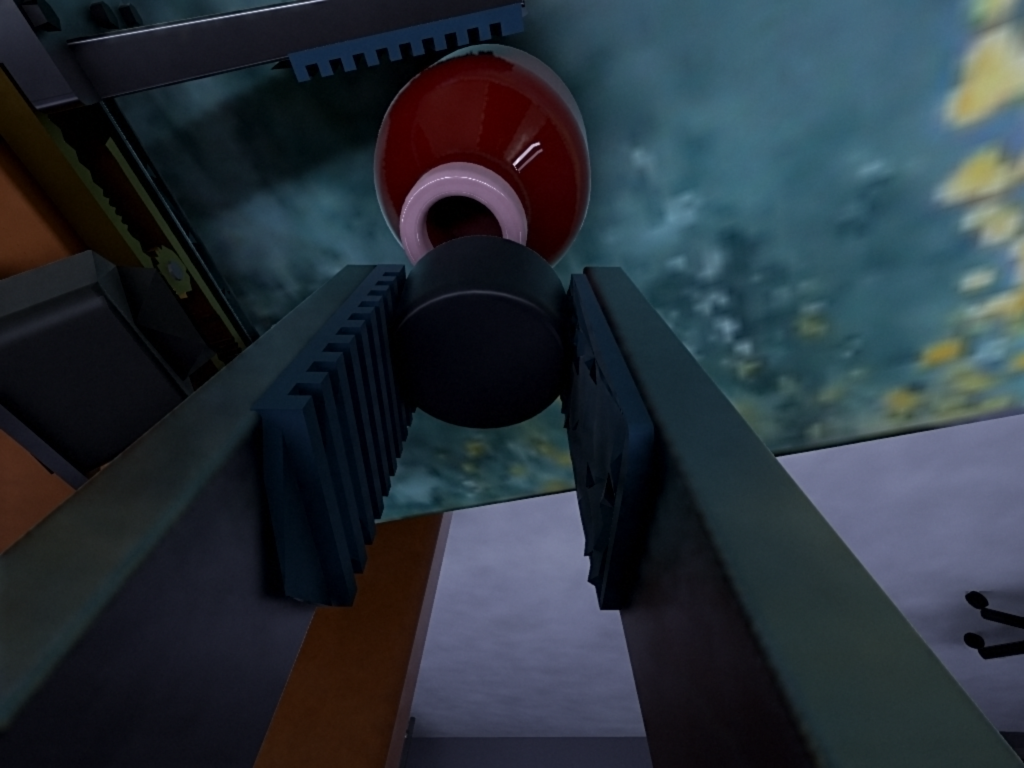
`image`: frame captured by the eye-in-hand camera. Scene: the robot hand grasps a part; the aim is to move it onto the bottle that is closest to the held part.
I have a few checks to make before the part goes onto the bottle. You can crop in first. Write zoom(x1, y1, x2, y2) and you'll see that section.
zoom(340, 140, 640, 440)
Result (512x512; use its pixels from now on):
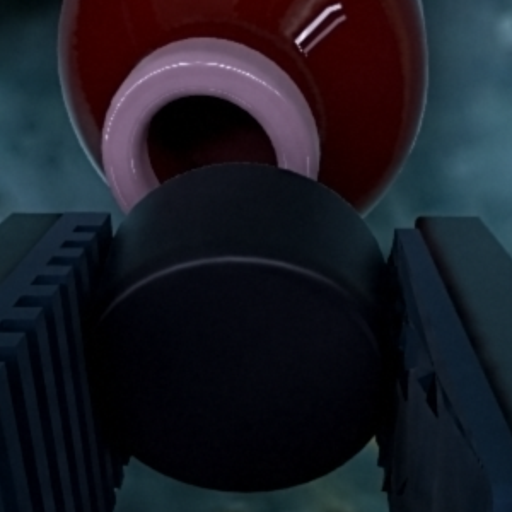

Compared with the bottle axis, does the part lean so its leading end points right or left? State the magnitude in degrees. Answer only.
left, 4.7°

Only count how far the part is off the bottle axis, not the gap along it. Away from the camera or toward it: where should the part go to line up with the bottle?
Toward it

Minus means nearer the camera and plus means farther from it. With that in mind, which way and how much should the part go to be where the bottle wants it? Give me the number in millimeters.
-3.9 mm
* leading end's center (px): (247, 294)
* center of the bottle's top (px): (206, 171)
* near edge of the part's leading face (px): (292, 168)
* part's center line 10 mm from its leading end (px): (241, 361)
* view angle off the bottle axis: 26.2°
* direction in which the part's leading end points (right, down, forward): [0.01, -0.67, 0.75]
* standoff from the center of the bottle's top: 12.7 mm
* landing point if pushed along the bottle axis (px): (263, 229)
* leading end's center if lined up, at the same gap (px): (181, 232)
